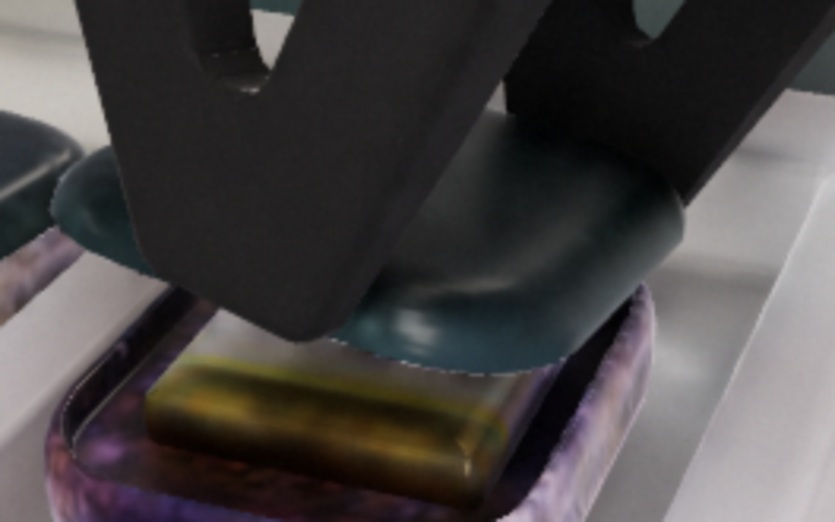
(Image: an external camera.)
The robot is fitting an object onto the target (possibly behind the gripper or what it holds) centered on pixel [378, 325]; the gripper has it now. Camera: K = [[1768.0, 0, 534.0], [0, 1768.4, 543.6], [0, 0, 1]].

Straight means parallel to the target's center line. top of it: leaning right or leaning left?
right
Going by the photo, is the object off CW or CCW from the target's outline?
It's off 3° CW.
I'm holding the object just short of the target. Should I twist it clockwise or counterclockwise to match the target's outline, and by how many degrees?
Counterclockwise, 3 degrees.
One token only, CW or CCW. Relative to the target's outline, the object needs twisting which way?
CCW
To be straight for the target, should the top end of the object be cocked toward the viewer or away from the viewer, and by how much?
Toward the viewer, 7°
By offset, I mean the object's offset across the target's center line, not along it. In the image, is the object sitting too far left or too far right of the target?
Right
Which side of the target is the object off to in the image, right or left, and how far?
Right, 1.4 mm
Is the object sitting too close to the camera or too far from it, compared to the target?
Too far
